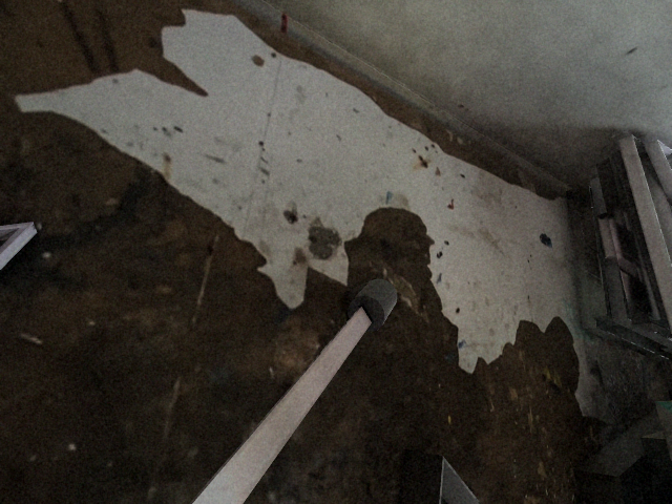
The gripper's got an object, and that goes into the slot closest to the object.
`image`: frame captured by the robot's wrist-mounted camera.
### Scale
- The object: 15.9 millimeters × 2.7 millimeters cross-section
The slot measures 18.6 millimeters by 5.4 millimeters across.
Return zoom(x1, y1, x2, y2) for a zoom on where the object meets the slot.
zoom(300, 260, 410, 370)
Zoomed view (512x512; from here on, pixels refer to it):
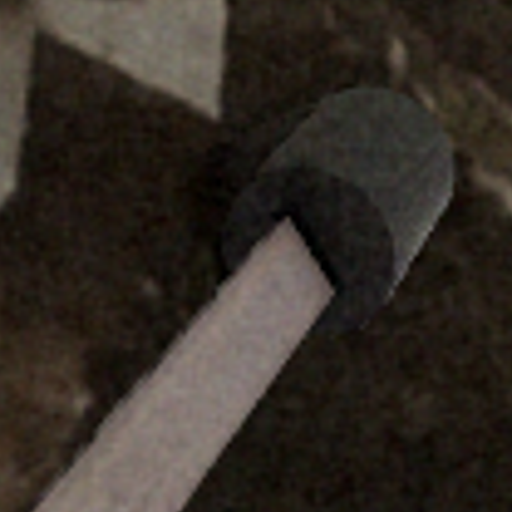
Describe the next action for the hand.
Twist the object 2° clockwise, as seen from its back end. Then push it straight in.
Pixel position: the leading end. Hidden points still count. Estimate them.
(305, 257)
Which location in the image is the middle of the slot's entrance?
(307, 252)
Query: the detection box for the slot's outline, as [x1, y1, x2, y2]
[269, 201, 346, 302]
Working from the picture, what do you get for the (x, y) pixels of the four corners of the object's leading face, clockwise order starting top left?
(275, 222), (287, 216), (334, 292), (322, 298)
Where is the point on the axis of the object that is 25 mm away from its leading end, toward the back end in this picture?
(260, 314)
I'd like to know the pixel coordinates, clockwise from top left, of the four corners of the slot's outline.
(269, 212), (294, 201), (346, 291), (320, 302)
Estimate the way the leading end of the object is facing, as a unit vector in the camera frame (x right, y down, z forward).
[0.36, -0.22, 0.90]
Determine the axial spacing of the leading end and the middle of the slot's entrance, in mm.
2.2
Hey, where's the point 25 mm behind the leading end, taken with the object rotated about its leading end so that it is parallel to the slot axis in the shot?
(262, 314)
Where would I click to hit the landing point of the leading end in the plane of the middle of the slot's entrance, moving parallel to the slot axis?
(308, 253)
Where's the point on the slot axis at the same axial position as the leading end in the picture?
(304, 256)
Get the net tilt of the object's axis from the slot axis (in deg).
1
